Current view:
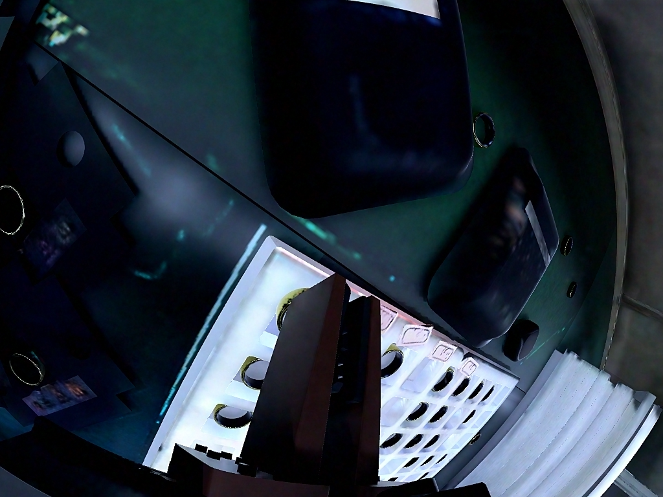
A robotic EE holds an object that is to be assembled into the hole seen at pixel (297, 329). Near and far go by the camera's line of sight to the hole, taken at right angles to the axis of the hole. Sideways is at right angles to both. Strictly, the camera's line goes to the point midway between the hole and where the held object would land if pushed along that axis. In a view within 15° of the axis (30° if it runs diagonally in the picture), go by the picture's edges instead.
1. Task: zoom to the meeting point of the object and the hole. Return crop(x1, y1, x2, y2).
crop(200, 210, 420, 430)
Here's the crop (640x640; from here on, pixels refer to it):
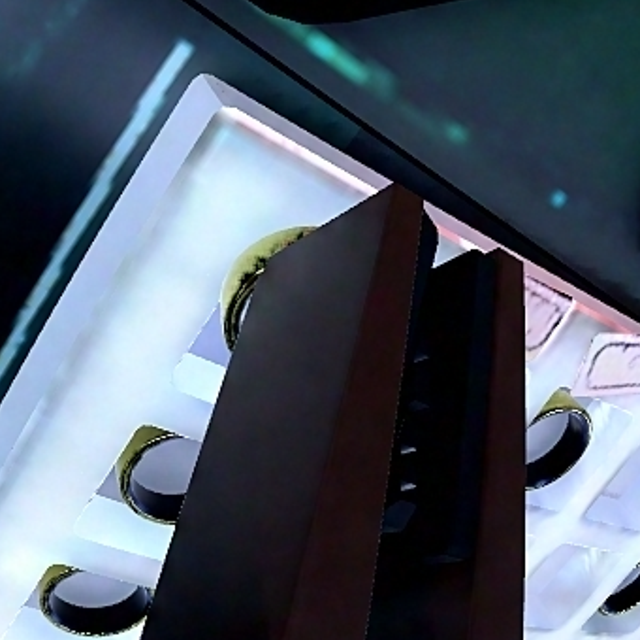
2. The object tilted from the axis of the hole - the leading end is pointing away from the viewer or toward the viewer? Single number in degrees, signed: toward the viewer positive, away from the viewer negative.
2
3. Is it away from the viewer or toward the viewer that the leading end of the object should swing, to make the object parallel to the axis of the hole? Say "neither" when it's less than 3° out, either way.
neither
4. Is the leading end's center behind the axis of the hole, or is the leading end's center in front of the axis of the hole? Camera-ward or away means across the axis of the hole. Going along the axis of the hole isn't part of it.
In front
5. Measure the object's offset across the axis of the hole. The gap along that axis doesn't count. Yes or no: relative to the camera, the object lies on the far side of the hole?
No
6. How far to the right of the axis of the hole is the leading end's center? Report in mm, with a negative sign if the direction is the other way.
6.4
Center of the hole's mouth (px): [283, 347]
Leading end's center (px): [302, 294]
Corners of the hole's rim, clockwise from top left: [258, 244], [395, 310], [305, 434], [166, 384]
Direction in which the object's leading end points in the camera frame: [-0.23, -0.40, 0.89]
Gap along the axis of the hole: 9.1 mm
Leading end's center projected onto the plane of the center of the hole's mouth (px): [284, 265]
